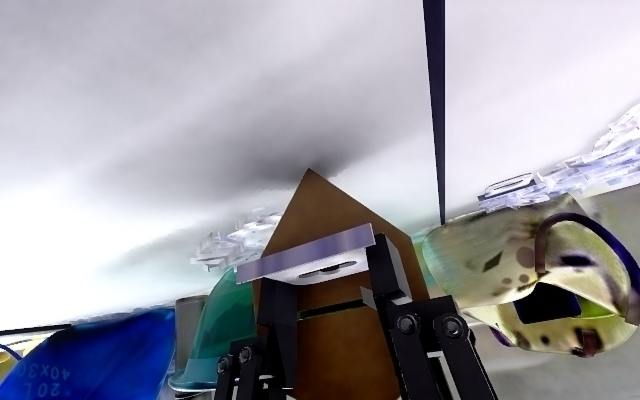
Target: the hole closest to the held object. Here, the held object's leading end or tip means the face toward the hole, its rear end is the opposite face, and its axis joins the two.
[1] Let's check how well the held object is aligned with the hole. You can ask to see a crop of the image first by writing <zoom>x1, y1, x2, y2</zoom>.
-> <zoom>240, 190, 440, 390</zoom>
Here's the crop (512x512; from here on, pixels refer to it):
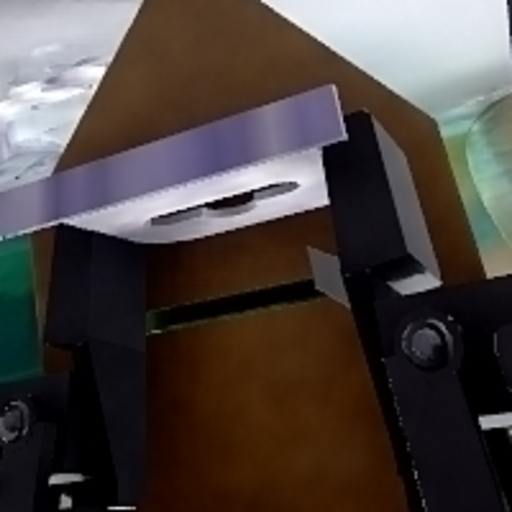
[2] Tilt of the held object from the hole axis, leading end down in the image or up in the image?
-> Down
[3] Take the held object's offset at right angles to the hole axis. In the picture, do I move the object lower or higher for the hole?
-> Move it lower in the picture.
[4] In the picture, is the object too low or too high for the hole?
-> It's too high in the picture.
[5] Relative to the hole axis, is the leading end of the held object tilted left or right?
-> Right
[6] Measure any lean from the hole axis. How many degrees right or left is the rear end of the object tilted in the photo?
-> 15° left.
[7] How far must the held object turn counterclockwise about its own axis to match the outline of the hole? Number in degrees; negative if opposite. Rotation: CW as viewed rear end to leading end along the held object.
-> 1
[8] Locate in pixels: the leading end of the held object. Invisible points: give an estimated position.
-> (258, 218)
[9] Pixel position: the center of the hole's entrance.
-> (247, 302)
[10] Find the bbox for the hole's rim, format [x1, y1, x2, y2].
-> [137, 268, 364, 335]
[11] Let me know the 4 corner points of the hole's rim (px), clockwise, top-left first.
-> (137, 314), (358, 268), (364, 289), (140, 335)
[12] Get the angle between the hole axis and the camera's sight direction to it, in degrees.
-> 12
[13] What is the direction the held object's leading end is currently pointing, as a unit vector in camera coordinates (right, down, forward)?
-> [0.49, 0.40, 0.77]
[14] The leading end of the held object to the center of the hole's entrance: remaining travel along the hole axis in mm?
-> Unclear from nearly end-on: probably 10 to 25 mm. A look from the side would settle it.
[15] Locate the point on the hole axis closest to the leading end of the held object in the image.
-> (225, 309)
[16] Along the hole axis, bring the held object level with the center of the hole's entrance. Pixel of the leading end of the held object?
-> (275, 223)
